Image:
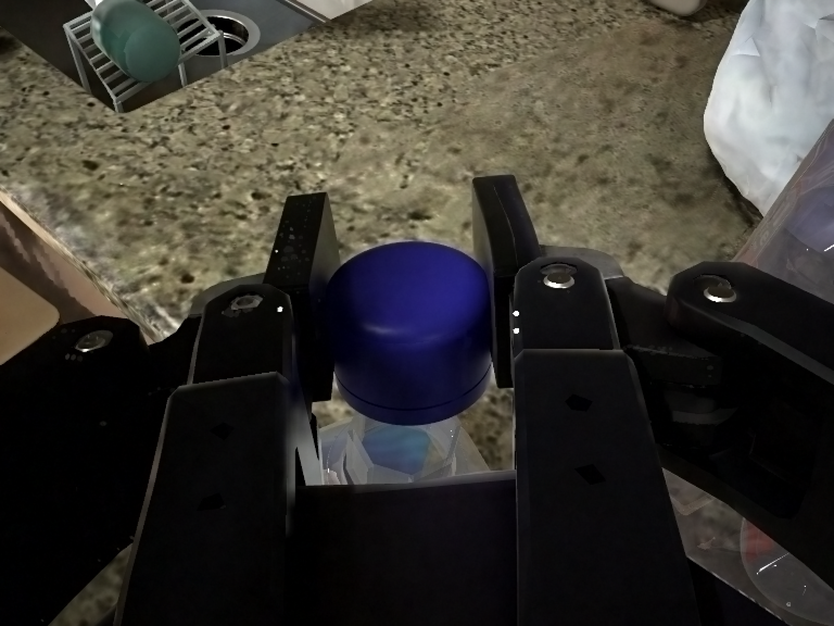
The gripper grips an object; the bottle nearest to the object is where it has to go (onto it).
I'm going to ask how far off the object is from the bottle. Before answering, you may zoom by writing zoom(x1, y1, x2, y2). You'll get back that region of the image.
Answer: zoom(300, 220, 650, 570)
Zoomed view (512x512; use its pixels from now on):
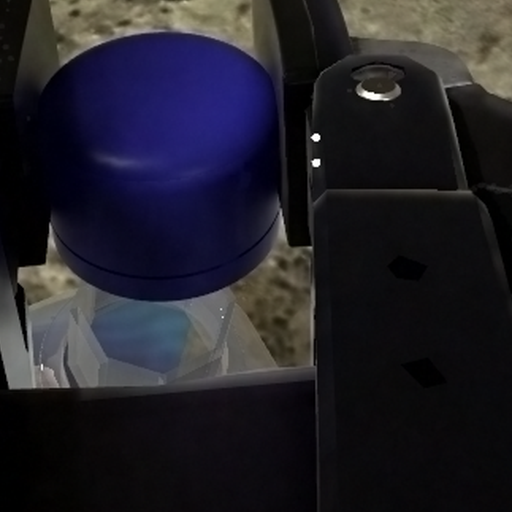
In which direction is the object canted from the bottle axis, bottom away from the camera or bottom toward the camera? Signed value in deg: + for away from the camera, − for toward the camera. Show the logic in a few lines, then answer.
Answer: Bottom at (166, 218)
20 mm back along its center line: (156, 90)
If it were straight, that would be at (183, 120)
The difference has a component of 29.1 px away from the camera
At about 6.72 px/mm, that's 29.1 / 6.72 = 4.3 mm
Its top leans asin(4.3 / 20) = 12° that way, so its bottom points toward the camera
So: -12
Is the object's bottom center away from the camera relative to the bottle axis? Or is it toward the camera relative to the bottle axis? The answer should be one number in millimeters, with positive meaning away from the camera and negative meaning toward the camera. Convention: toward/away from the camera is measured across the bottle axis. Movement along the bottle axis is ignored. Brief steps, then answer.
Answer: Bottom at (166, 218), bottle at (154, 304)
Gap along the axis ≈ 19.2 mm
Pushed straight on, it lands at (153, 291)
Its miss has a component of 12.9 px away from the camera
Scale that way ≈ 6.21 px/mm
Offset = 12.9 / 6.21 = 2.1 mm
So: 2.1
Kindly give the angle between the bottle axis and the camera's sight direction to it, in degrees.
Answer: 29°
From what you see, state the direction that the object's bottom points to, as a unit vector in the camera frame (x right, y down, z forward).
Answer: [0.06, 0.79, 0.61]
